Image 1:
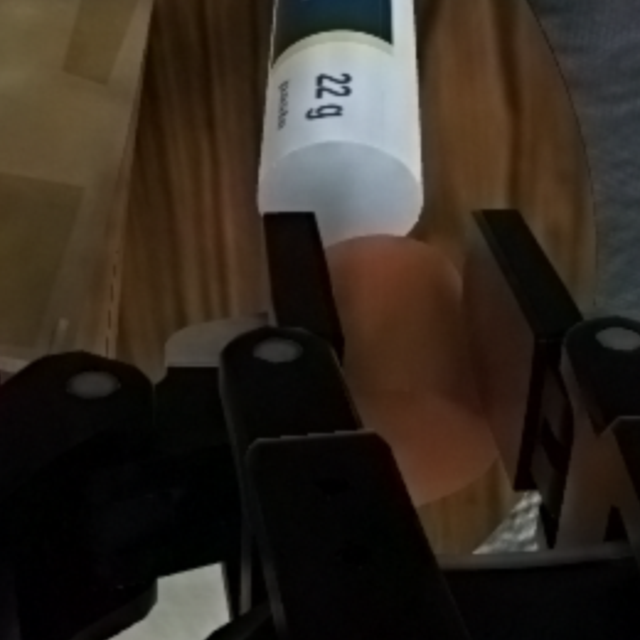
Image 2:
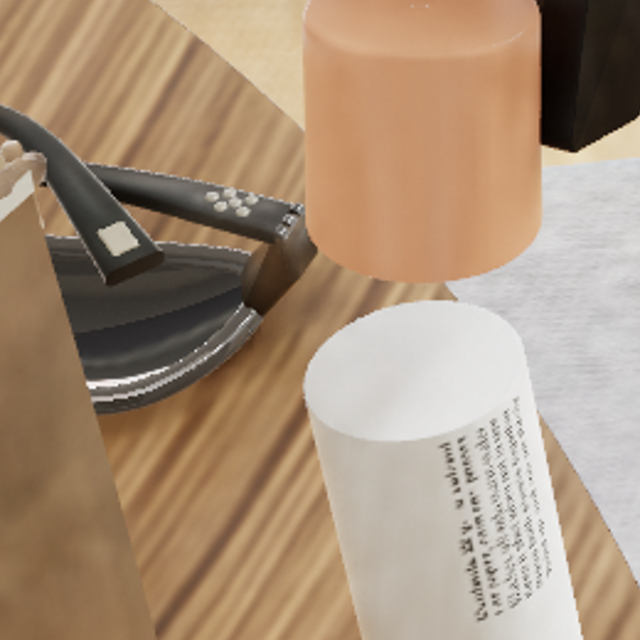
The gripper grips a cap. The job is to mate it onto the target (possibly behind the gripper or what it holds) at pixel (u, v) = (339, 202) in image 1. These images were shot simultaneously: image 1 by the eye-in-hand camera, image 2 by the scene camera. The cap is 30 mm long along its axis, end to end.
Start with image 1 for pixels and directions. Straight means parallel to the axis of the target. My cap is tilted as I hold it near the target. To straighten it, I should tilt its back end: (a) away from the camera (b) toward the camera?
a
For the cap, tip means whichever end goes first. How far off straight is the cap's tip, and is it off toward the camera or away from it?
6°, away from the camera
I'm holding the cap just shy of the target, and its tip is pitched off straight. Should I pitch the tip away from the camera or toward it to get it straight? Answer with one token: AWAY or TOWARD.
TOWARD
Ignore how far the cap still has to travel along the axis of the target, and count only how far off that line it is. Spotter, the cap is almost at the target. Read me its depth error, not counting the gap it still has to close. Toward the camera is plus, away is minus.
+1.1 mm
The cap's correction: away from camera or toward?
Away from the camera.
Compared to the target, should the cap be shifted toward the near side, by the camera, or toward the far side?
Toward the far side, 1.1 mm.
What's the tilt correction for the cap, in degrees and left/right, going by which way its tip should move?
7° right
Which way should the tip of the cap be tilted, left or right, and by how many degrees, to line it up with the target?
Right, 7 degrees
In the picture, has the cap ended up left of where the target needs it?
No
